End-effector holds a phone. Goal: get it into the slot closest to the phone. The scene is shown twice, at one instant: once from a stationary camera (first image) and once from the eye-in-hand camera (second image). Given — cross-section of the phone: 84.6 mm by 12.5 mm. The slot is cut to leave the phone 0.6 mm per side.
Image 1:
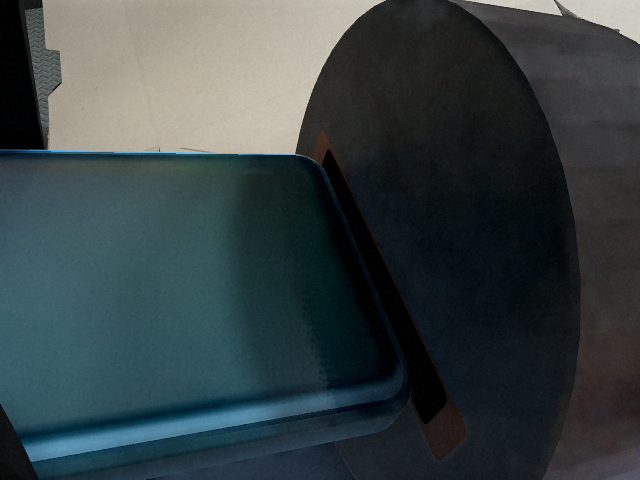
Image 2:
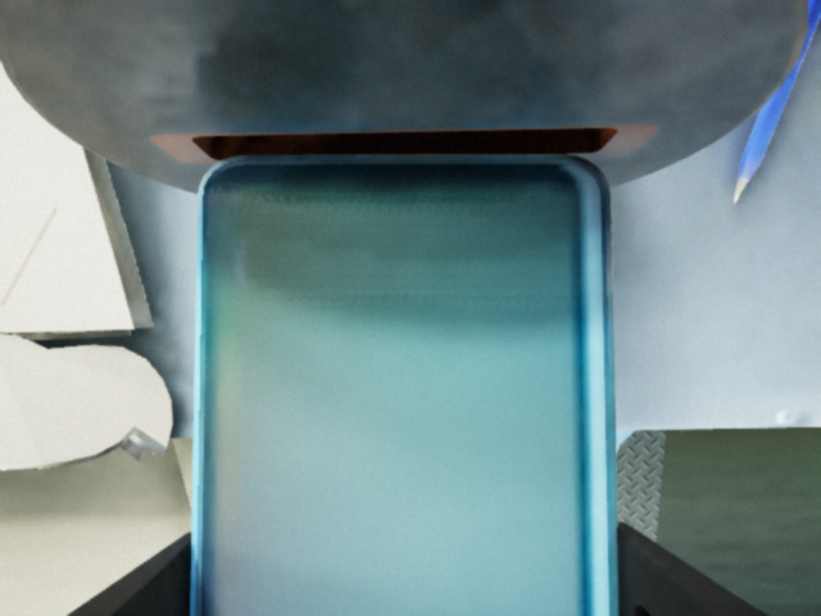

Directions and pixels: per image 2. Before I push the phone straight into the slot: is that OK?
Not yet. Move the phone 1.7 mm towards the camera. Then push it straight in.
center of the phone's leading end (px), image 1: (357, 269)
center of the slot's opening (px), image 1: (369, 265)
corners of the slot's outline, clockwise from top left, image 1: (328, 145), (449, 400), (424, 427), (317, 178)
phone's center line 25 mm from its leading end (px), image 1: (269, 276)
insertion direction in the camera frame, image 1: [0.92, -0.05, 0.39]
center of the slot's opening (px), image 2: (404, 145)
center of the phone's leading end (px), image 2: (404, 161)
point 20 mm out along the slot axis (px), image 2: (406, 239)
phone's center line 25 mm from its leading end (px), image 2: (404, 277)
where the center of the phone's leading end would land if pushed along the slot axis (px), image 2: (404, 148)
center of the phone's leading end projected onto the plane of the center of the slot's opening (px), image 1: (366, 269)

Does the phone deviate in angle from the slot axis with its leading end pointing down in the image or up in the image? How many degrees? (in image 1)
0°

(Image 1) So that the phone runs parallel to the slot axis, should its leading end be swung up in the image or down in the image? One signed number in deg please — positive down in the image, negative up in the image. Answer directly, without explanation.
0
